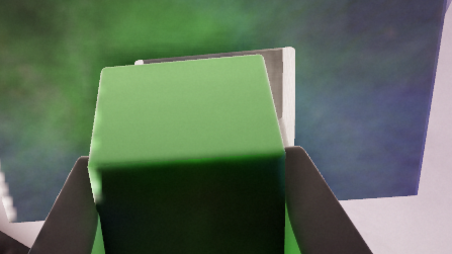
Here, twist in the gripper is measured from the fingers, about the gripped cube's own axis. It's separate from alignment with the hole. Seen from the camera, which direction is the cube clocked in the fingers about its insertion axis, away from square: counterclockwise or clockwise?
counterclockwise
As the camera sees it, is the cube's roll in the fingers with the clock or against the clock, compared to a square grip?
against the clock
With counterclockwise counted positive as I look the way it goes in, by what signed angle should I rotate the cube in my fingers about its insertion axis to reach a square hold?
-2°
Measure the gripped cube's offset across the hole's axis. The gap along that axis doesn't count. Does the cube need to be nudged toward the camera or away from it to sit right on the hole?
Away from it
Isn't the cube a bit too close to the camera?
Yes
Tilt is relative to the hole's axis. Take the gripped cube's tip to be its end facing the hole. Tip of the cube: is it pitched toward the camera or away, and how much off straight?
Away, 2°
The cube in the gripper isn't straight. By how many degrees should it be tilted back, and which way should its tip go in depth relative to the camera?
2°, tip toward the camera
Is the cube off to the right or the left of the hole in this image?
The left
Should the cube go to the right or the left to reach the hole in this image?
The right
